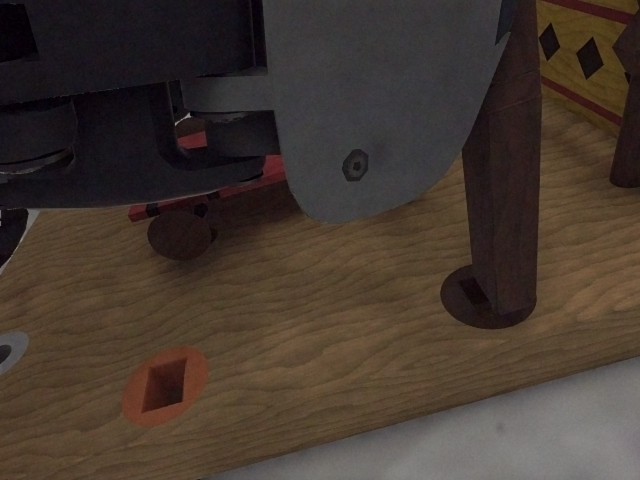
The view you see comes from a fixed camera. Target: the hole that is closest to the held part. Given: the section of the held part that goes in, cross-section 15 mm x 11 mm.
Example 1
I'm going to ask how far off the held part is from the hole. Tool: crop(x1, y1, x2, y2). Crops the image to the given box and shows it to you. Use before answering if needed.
crop(330, 130, 630, 430)
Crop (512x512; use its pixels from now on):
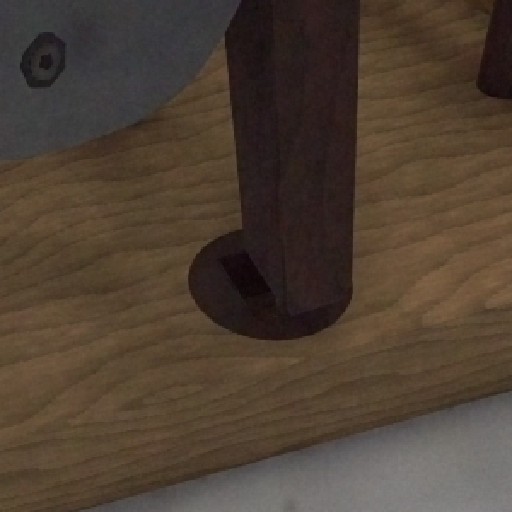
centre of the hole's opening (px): (267,279)
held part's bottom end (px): (296,282)
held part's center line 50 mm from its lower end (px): (286,22)
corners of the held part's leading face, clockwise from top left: (251,264), (303,247), (345,302), (288,320)
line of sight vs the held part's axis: 41°
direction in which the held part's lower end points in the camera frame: [0.28, 0.74, 0.61]
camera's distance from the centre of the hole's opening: 14.8 cm
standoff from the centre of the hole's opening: 6.8 mm
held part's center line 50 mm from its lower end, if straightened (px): (310,14)
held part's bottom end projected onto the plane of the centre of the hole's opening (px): (294,309)
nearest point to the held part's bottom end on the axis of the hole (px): (268,253)
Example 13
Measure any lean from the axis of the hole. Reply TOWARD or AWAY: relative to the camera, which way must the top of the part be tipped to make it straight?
AWAY
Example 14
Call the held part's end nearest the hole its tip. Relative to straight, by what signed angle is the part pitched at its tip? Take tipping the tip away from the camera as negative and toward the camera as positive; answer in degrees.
-2°
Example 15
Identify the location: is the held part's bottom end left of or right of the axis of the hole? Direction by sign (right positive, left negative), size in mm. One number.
4.7
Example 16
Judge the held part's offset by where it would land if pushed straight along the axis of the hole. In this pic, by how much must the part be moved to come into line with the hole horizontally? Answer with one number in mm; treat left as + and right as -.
+4.7 mm
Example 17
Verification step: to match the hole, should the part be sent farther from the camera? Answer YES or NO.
YES
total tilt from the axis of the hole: 4°
